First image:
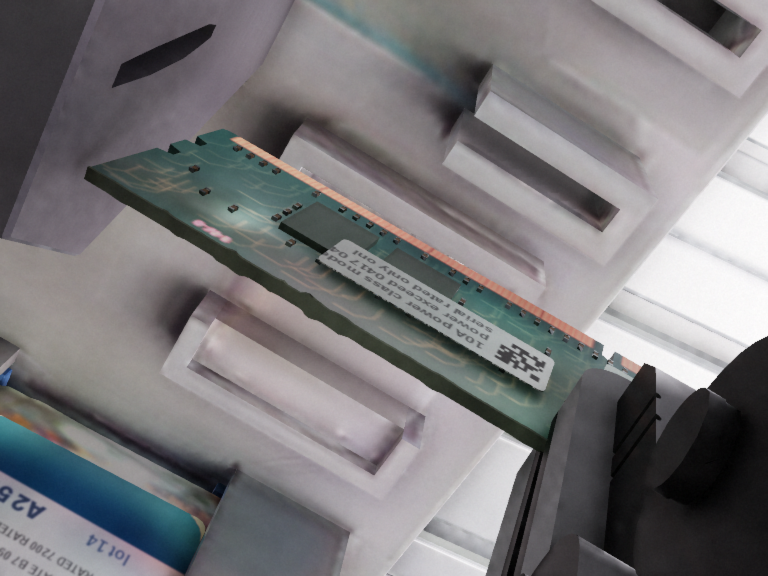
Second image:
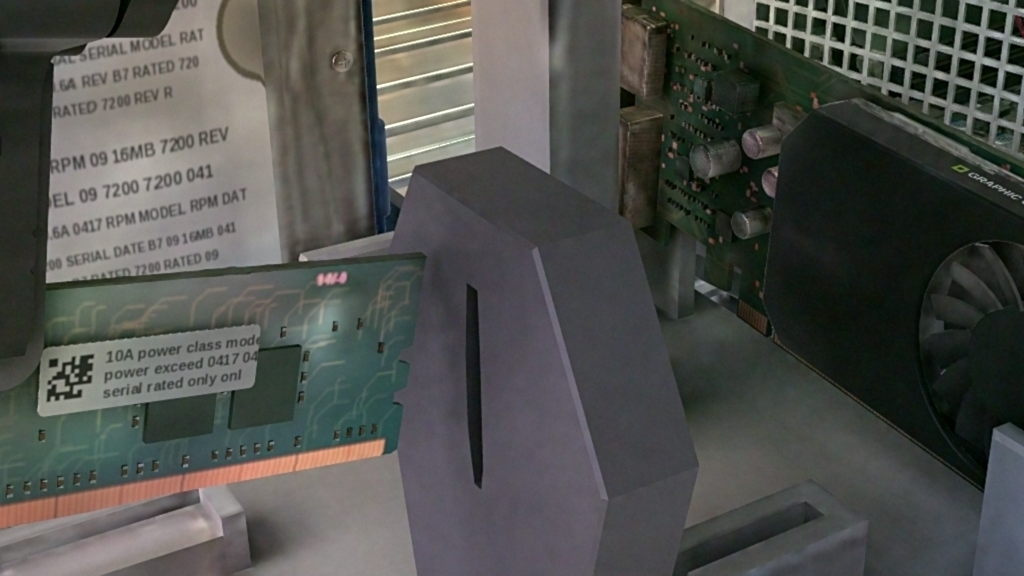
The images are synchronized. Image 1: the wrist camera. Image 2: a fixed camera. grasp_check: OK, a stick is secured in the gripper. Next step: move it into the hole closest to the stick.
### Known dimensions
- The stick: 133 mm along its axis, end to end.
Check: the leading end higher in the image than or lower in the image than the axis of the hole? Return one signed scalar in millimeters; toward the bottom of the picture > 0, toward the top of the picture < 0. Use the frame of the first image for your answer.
10.6

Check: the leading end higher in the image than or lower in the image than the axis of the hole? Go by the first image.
Lower

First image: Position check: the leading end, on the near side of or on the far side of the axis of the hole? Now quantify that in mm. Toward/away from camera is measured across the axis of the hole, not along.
2.3 mm to the far side

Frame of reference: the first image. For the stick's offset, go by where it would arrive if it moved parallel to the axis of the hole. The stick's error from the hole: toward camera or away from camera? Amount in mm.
Away from camera, 2.3 mm.

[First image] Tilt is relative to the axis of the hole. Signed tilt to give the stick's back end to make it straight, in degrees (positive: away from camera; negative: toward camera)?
+13°

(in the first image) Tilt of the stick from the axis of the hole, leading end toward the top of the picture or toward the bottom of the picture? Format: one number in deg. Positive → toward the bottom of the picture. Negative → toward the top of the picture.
1
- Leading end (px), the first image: x=162, y=149
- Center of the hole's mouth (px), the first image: x=170, y=53
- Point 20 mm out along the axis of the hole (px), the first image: x=313, y=140
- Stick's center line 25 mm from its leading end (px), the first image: x=332, y=249
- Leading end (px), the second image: x=409, y=354
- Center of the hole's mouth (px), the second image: x=473, y=389
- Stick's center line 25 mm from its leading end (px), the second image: x=252, y=375
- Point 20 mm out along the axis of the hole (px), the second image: x=342, y=430
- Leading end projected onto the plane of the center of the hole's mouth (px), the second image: x=436, y=346
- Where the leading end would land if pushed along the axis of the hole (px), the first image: x=131, y=130
